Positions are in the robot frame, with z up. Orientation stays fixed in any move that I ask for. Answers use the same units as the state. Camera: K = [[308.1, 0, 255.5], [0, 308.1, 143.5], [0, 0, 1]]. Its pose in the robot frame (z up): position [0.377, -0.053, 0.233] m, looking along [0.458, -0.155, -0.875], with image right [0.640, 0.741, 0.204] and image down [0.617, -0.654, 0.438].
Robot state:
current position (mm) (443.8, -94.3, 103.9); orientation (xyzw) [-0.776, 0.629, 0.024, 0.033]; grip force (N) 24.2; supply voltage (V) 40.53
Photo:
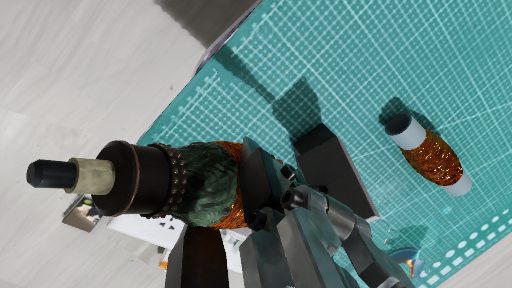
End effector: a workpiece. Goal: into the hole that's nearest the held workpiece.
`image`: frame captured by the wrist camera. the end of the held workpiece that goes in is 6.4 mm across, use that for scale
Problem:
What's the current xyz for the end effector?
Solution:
(443.8, -94.3, 103.9)
